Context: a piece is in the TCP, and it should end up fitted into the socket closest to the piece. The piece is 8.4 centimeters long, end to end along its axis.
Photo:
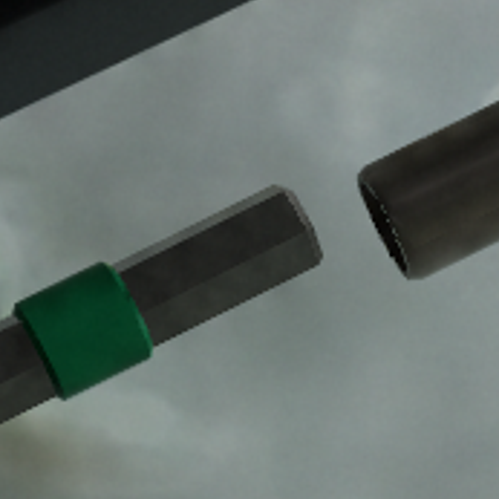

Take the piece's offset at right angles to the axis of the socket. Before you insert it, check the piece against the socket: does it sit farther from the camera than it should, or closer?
Closer
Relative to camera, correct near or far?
Far
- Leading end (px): x=303, y=220
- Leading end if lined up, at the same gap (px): x=317, y=260
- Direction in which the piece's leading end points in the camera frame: [0.86, -0.45, 0.23]
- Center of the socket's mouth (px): x=383, y=227
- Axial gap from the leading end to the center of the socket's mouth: 7 mm
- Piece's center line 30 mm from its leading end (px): x=21, y=361
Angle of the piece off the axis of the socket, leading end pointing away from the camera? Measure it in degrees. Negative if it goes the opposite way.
+1.4
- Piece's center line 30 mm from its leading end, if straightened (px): x=19, y=360
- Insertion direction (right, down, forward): [0.87, -0.45, 0.20]
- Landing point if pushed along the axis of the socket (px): x=370, y=188
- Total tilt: 1.5°
